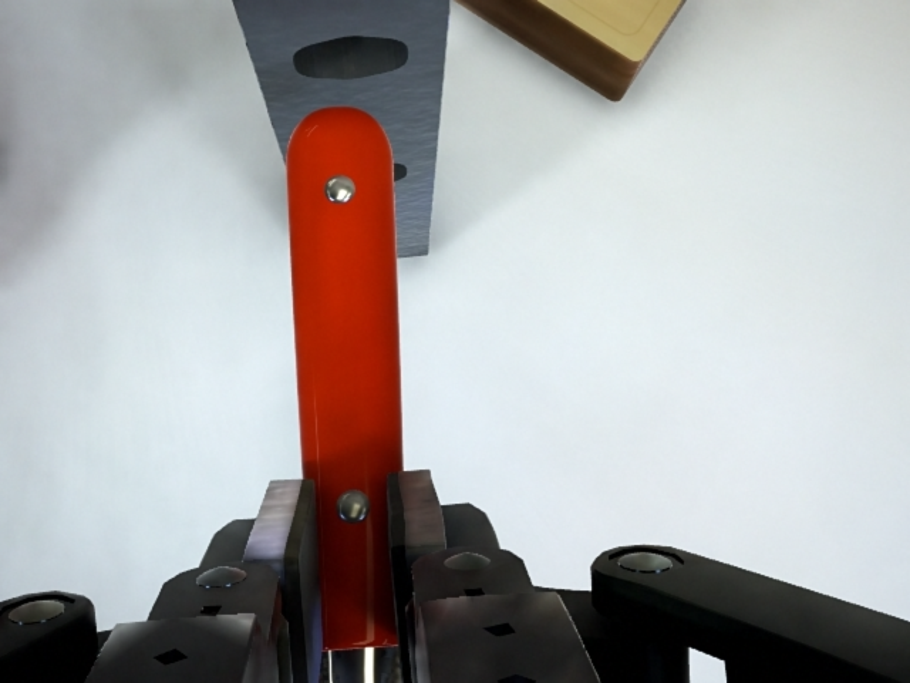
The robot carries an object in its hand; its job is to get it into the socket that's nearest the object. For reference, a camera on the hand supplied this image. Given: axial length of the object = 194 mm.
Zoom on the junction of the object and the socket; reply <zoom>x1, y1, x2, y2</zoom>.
<zoom>90, 0, 640, 550</zoom>
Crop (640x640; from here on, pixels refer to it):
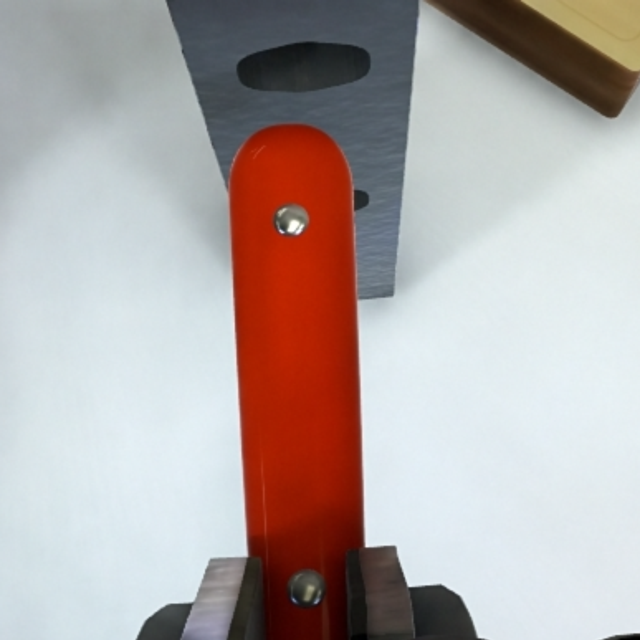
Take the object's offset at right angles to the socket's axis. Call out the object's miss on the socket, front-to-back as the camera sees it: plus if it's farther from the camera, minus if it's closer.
-6 mm
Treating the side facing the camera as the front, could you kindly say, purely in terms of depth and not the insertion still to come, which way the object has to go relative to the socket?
Toward the back
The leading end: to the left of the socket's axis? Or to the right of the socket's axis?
left
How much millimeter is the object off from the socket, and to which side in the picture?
3 mm to the left
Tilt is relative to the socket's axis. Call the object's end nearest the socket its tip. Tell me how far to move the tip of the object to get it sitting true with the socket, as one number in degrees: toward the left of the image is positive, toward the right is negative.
3°
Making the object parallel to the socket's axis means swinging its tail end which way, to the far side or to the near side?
far side
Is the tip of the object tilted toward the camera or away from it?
away
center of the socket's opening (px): (304, 68)
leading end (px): (288, 128)
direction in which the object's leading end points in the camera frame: [-0.07, -0.96, 0.28]
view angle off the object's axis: 61°
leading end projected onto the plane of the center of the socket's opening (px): (280, 51)
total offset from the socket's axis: 7 mm
